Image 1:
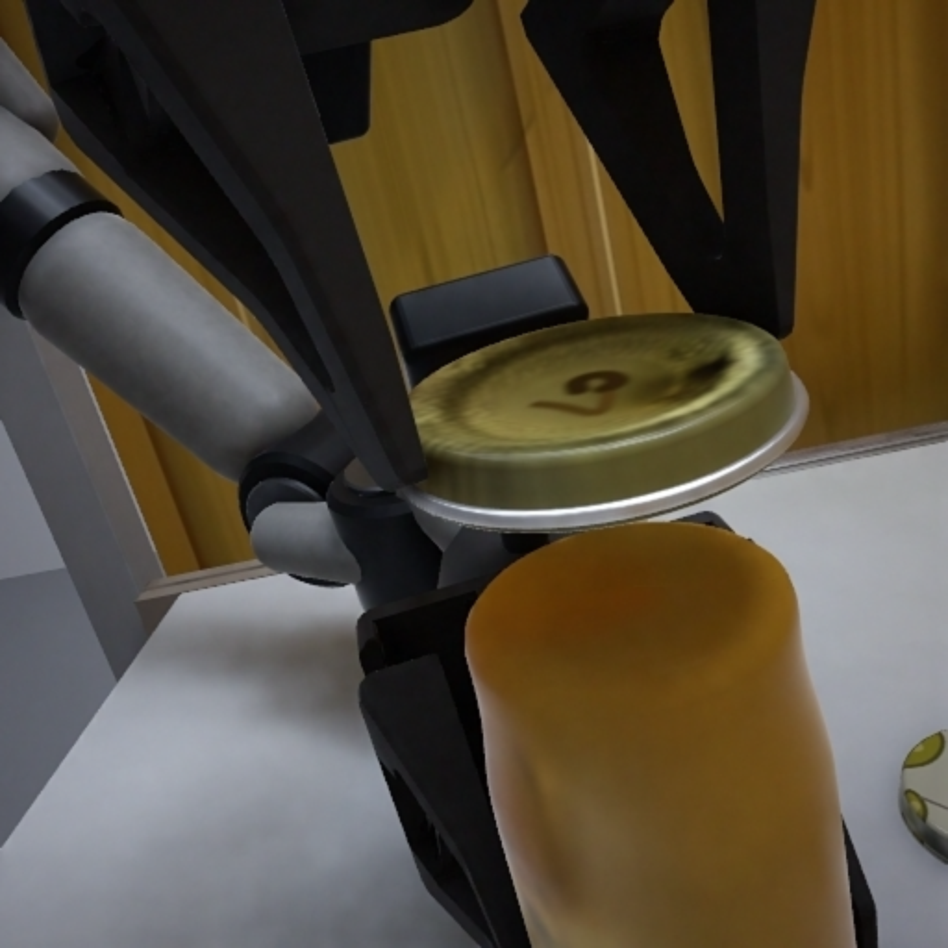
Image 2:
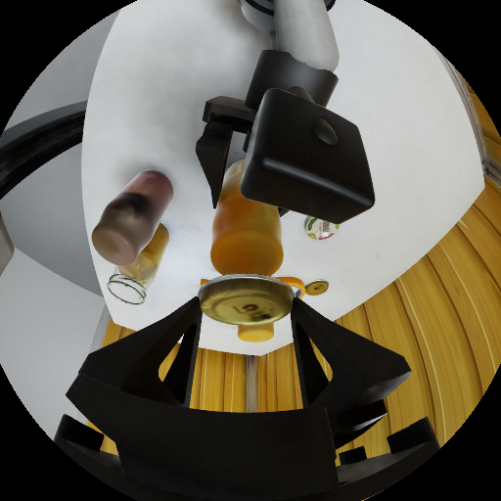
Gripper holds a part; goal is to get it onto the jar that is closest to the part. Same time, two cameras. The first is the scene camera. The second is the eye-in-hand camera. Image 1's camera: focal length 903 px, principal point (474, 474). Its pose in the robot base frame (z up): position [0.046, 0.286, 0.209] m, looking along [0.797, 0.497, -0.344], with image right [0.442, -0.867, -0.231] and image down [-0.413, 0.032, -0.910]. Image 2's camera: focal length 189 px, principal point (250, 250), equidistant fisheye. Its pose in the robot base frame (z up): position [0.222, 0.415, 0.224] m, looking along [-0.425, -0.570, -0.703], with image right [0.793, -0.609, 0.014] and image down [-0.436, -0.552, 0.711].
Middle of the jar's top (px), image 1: (619, 586)
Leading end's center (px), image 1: (592, 434)
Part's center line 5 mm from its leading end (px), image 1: (586, 402)
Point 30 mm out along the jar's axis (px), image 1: (582, 406)
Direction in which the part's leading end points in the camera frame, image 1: [0.21, 0.89, 0.41]
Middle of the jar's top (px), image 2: (246, 263)
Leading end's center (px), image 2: (246, 298)
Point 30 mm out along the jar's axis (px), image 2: (247, 301)
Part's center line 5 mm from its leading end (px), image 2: (246, 305)
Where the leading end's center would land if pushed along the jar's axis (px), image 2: (246, 265)
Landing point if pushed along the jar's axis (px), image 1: (624, 592)
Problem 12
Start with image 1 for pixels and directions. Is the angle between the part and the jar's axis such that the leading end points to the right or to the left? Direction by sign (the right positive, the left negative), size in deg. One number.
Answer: -1
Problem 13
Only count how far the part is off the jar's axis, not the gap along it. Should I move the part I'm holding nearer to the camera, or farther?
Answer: I should move it farther.
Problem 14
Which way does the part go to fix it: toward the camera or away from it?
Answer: Away from the camera, 2.2 mm.
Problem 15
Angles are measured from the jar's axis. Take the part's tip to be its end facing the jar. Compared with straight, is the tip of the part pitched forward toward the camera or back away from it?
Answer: The tip is pitched back away from the camera.
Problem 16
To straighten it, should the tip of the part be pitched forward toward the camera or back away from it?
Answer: The tip should be pitched forward toward the camera.
